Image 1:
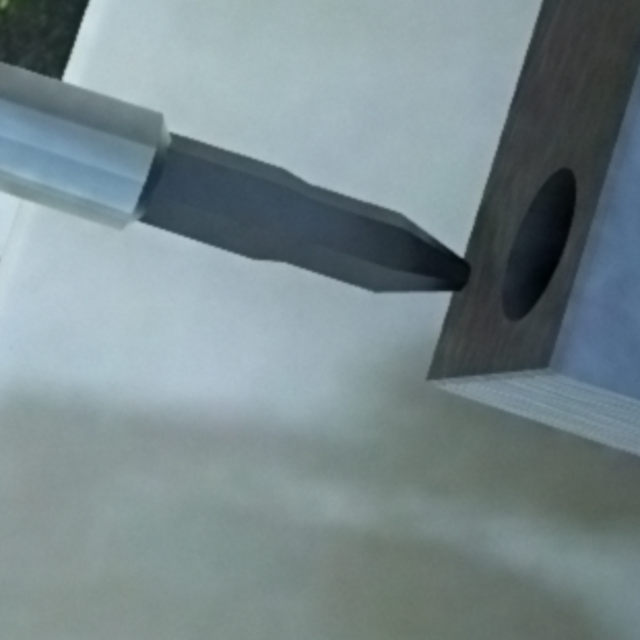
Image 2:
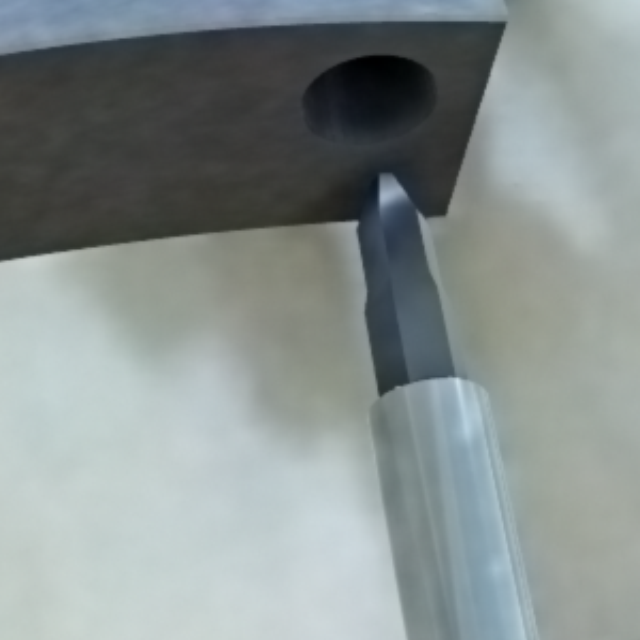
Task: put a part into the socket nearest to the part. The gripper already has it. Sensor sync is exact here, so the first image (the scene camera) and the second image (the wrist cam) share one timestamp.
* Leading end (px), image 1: [465, 277]
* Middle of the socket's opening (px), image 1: [538, 244]
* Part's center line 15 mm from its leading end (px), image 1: [238, 203]
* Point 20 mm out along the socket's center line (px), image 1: [215, 144]
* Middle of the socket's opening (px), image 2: [369, 101]
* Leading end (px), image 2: [384, 179]
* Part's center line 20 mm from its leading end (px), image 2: [423, 388]
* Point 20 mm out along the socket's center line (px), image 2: [412, 315]
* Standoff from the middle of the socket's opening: 1 mm
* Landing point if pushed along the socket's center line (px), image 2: [381, 167]
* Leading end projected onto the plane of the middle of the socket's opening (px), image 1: [486, 284]

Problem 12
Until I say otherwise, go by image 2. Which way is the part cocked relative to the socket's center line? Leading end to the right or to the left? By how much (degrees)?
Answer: 0°

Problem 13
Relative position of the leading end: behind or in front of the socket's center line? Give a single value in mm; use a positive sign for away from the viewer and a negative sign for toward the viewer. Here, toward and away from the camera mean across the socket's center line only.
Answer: 8

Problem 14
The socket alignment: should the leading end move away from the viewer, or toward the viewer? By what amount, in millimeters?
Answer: 8 mm toward
